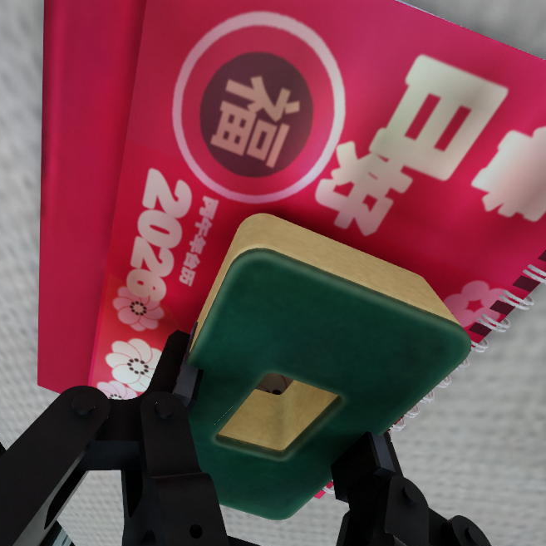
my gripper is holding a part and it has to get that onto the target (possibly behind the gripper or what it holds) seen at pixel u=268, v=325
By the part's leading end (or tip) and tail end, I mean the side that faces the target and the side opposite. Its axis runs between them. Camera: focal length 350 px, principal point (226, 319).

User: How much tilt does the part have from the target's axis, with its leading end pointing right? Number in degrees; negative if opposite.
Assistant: -6

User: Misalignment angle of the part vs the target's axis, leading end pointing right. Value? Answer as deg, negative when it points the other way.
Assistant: -6

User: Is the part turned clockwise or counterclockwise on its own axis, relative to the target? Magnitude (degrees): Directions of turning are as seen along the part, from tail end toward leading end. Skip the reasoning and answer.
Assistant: 4° clockwise

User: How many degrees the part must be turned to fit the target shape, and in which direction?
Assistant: 4° counterclockwise

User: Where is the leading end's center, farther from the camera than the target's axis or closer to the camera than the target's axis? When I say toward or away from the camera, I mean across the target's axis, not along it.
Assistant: Farther

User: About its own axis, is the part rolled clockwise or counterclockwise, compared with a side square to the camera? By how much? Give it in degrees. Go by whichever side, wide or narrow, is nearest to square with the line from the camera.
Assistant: 26° clockwise

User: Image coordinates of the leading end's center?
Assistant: (269, 361)

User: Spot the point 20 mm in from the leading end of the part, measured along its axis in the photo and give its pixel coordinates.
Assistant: (270, 397)

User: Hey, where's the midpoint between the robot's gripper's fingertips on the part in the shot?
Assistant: (272, 375)

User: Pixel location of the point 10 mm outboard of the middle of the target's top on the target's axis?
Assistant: (266, 339)

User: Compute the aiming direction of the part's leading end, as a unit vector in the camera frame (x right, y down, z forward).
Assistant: [0.10, -0.56, 0.82]

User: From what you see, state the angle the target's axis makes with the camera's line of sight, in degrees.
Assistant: 35

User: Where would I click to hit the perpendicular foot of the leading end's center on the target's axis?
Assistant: (266, 341)

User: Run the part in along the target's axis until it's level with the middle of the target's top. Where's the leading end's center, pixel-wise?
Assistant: (272, 344)

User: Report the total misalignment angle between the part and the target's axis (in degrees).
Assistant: 6
